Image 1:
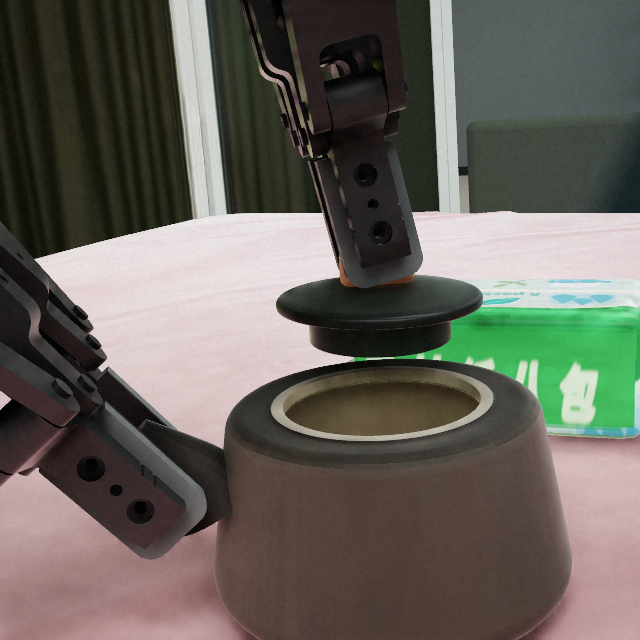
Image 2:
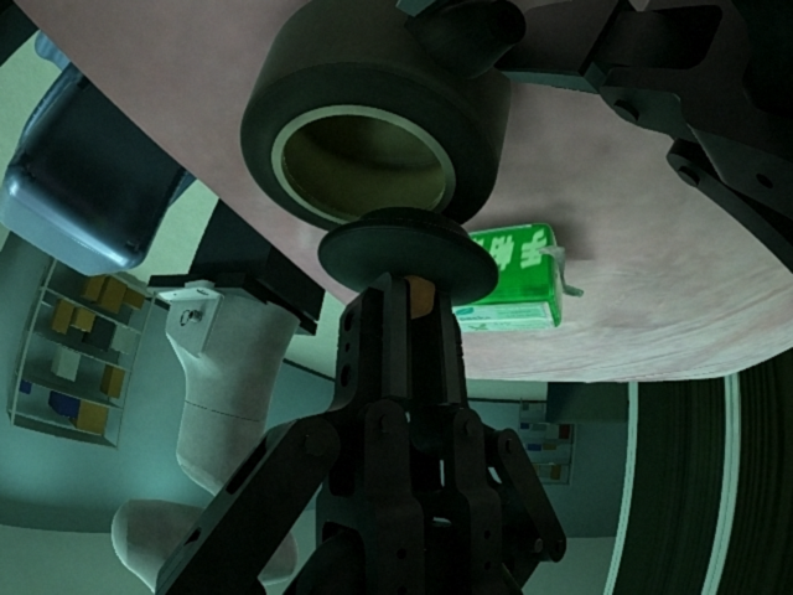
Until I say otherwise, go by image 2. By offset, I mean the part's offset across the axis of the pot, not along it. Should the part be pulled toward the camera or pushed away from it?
pulled
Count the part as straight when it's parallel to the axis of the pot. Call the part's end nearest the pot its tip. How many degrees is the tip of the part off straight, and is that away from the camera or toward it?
2°, toward the camera
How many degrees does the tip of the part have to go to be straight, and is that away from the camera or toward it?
2°, away from the camera
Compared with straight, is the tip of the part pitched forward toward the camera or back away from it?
The tip is pitched forward toward the camera.
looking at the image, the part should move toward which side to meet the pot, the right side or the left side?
the left side
